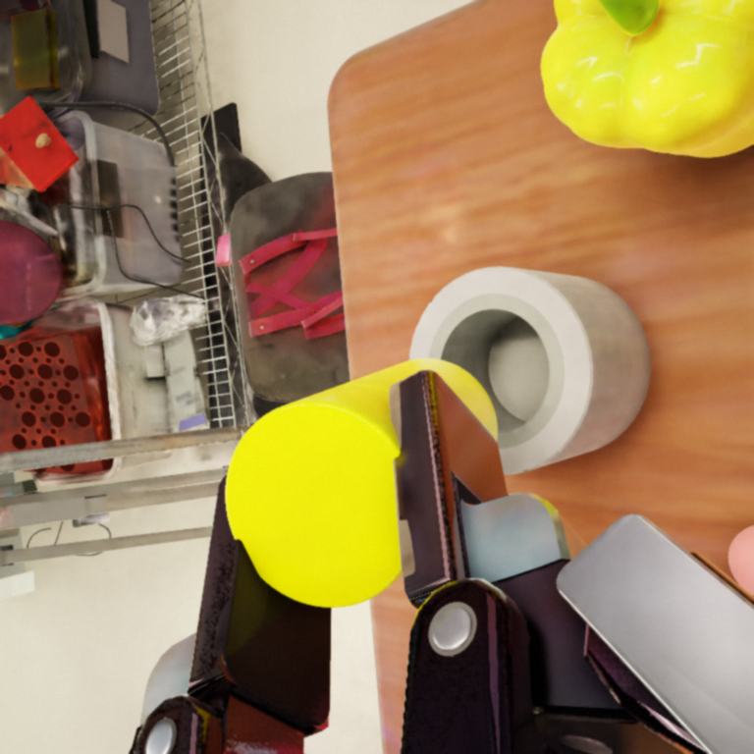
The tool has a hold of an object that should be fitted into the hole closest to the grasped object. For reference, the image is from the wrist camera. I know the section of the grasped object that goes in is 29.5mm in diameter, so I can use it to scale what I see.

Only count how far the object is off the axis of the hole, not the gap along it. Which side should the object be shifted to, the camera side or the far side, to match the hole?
The far side, 2 mm.

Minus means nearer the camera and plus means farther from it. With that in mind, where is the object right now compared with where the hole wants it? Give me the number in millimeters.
-2 mm

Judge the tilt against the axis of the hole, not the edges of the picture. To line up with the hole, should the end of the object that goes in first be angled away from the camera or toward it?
toward

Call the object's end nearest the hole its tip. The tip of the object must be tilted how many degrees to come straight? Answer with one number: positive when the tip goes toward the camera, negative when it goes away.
+18°

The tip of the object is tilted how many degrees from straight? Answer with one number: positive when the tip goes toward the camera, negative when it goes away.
-18°

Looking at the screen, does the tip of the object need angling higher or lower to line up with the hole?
Lower

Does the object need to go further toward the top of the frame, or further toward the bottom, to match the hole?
Further toward the top
